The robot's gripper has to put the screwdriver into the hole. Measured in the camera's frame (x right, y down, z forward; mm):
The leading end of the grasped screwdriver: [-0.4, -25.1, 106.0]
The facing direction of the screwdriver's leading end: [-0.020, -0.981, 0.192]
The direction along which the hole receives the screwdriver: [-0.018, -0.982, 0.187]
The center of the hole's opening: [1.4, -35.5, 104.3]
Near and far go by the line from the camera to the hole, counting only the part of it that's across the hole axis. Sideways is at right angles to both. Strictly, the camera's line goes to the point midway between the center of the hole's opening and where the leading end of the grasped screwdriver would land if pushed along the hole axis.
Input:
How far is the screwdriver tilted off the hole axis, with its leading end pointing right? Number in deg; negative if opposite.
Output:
0

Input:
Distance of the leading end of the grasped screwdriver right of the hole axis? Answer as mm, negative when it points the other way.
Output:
-2.0

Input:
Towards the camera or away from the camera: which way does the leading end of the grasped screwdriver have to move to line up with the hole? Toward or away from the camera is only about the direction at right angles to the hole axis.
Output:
towards
